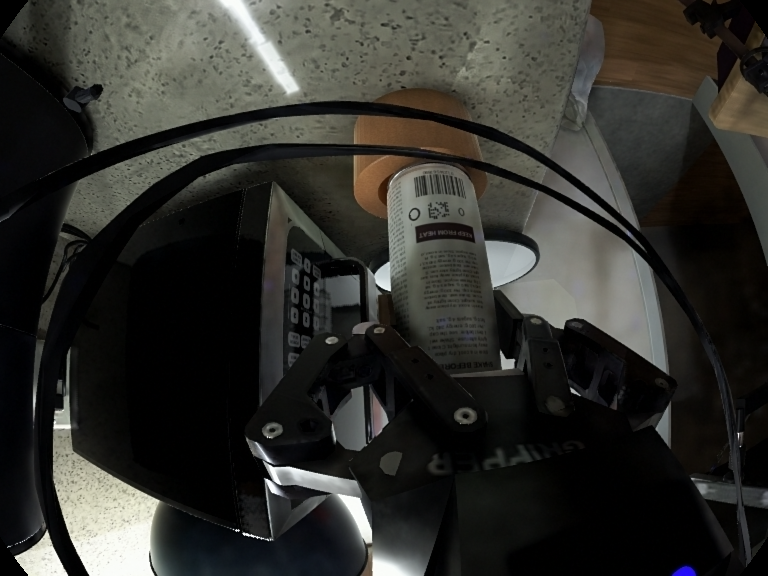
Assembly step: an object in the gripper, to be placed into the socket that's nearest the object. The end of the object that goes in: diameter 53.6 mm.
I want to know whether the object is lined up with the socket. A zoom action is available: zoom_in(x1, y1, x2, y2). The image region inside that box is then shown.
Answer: zoom_in(300, 90, 620, 410)
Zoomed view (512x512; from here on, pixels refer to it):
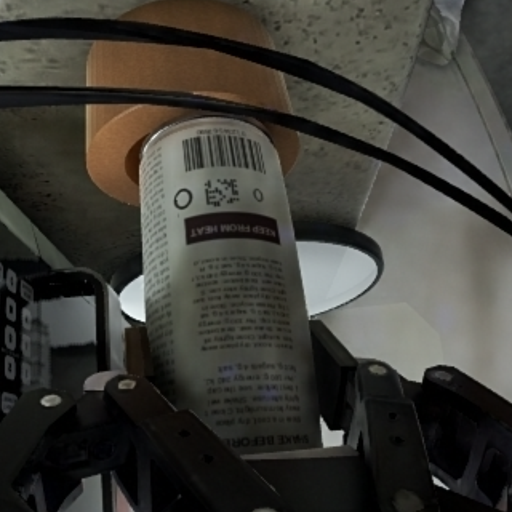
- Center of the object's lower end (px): x=207, y=153
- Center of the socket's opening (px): x=194, y=163
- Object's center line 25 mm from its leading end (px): x=214, y=207
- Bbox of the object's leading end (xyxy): [140, 108, 274, 190]
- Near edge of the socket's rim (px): x=187, y=121
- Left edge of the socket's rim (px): x=125, y=171
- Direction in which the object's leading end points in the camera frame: [-0.03, -0.94, 0.33]
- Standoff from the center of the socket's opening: 2.4 mm
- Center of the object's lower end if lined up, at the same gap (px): x=194, y=167
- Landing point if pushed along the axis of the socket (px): x=206, y=148
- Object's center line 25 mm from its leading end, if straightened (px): x=214, y=209

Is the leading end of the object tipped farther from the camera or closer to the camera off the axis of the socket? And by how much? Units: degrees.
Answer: 4° farther

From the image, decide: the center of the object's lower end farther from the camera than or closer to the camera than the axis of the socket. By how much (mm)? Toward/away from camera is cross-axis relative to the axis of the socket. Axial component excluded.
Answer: 9.3 mm closer
